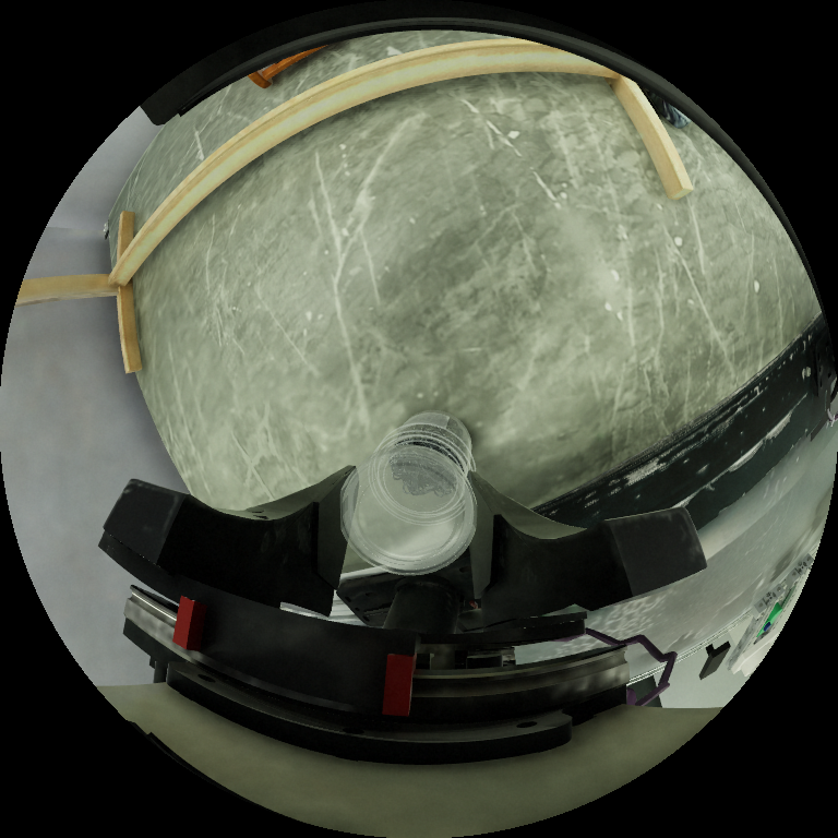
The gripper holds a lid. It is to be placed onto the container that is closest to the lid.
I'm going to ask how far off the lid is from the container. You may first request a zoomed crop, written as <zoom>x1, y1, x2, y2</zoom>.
<zoom>290, 400, 520, 630</zoom>
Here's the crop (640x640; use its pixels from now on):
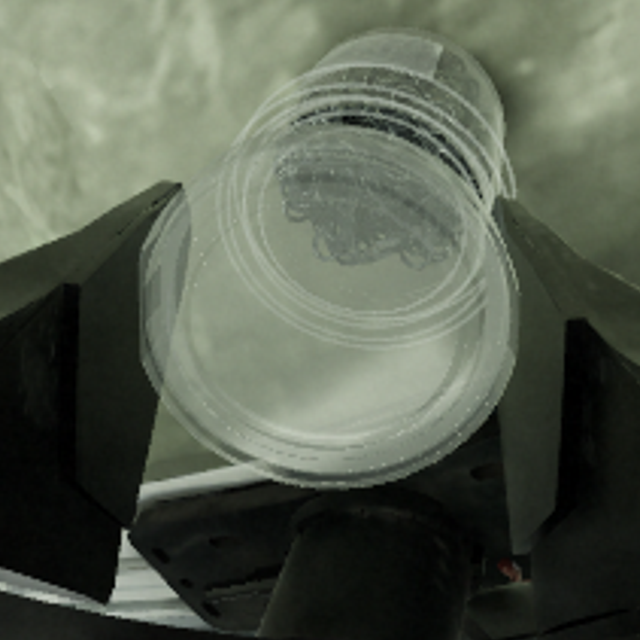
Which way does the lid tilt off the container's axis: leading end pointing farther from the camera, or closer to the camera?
farther
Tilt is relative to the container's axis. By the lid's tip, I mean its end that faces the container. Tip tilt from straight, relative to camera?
13° away from the camera.
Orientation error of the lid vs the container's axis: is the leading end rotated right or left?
left
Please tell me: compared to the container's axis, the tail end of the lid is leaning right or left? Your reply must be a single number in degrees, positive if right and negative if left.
5
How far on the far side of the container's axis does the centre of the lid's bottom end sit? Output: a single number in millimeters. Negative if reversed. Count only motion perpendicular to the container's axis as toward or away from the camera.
-2.8
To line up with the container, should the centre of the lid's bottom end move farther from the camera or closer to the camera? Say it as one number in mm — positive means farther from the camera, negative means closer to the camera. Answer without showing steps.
2.8
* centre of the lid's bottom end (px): [328, 300]
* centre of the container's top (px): [359, 228]
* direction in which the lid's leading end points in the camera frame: [0.04, -0.11, 0.99]
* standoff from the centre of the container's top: 28.9 mm
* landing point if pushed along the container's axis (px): [362, 216]
